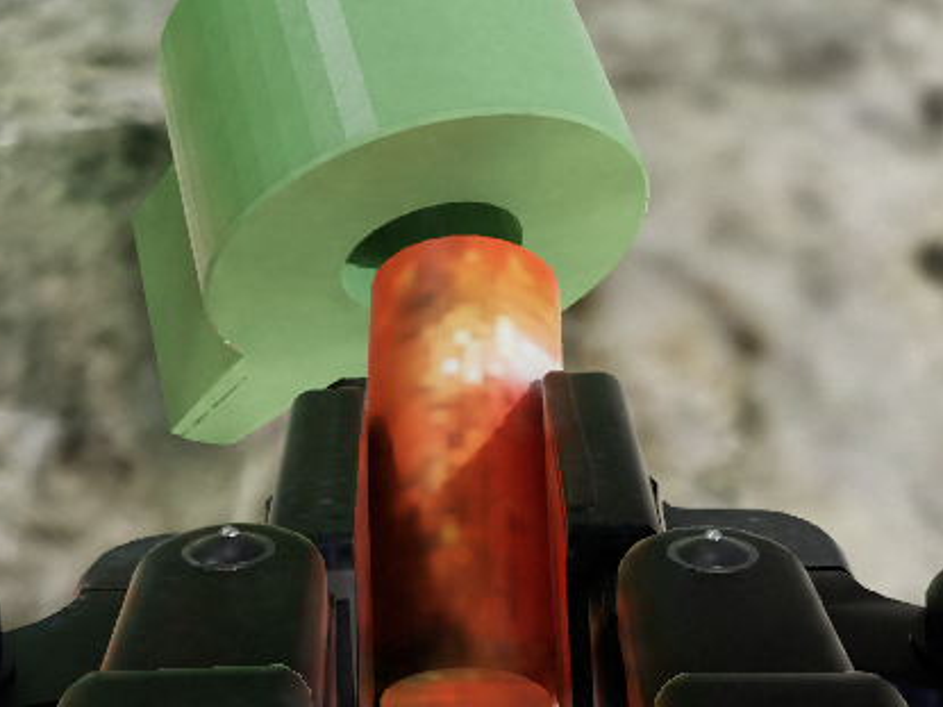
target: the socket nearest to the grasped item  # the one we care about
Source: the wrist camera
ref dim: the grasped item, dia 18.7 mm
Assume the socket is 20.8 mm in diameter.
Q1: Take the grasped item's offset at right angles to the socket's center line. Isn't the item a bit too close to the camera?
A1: Yes

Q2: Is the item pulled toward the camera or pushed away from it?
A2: pulled

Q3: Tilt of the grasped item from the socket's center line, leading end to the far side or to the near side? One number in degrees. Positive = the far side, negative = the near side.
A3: 8.3

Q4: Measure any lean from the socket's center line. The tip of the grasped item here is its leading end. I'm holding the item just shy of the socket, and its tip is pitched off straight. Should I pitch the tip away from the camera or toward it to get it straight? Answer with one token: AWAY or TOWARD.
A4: TOWARD

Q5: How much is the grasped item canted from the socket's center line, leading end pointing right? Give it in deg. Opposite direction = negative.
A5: 14.6
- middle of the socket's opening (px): (432, 258)
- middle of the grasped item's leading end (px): (464, 294)
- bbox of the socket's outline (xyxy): [340, 201, 522, 311]
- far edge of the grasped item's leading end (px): (478, 348)
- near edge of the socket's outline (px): (416, 209)
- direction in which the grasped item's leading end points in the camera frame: [0.01, -0.71, 0.71]
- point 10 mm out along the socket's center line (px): (457, 335)
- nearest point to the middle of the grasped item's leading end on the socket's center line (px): (464, 357)
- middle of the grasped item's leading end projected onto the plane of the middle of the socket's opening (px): (431, 191)
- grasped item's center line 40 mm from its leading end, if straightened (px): (595, 695)
